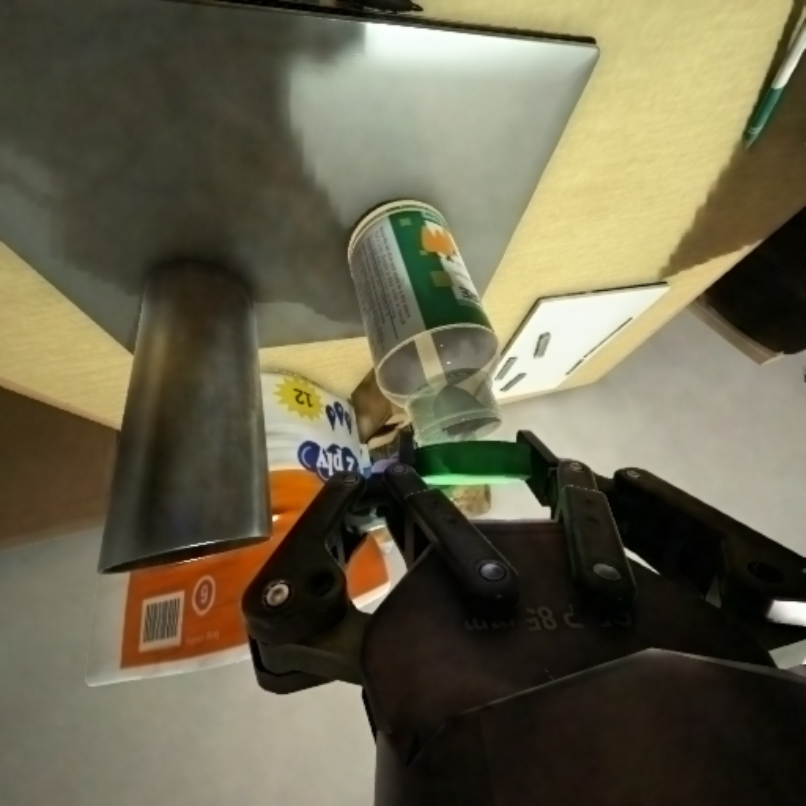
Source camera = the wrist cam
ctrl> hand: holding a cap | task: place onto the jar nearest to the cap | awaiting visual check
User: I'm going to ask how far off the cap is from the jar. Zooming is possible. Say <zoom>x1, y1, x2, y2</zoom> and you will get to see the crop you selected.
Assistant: <zoom>380, 330, 570, 520</zoom>
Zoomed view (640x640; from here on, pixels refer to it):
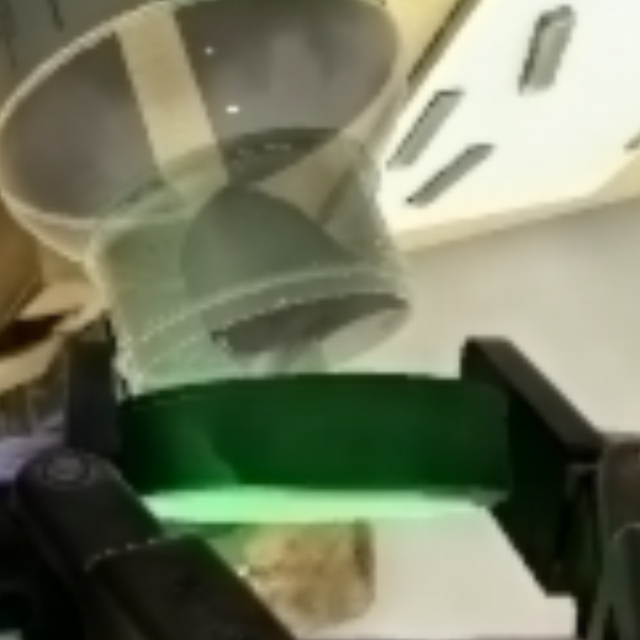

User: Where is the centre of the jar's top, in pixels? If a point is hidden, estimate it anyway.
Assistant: [272, 354]

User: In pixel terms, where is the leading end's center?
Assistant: [297, 413]

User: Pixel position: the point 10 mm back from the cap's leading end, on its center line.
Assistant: [302, 480]

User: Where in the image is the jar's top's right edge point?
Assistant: [419, 308]

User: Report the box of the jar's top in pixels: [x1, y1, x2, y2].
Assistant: [129, 291, 418, 407]

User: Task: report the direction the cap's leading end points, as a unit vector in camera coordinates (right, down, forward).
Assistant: [-0.01, -0.95, 0.32]

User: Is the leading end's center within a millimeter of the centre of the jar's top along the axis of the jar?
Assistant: No

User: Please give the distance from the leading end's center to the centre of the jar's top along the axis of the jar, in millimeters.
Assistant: 15

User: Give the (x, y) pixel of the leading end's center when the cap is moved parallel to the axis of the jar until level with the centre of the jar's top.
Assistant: [267, 323]

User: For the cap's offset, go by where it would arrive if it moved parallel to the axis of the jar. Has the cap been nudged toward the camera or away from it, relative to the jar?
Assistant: Toward it

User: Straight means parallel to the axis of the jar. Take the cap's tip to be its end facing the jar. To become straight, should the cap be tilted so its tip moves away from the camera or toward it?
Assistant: It should be tilted so its tip moves away from the camera.

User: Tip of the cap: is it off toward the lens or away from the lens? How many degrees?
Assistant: Toward the lens, 2°

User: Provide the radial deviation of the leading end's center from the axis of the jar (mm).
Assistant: 19
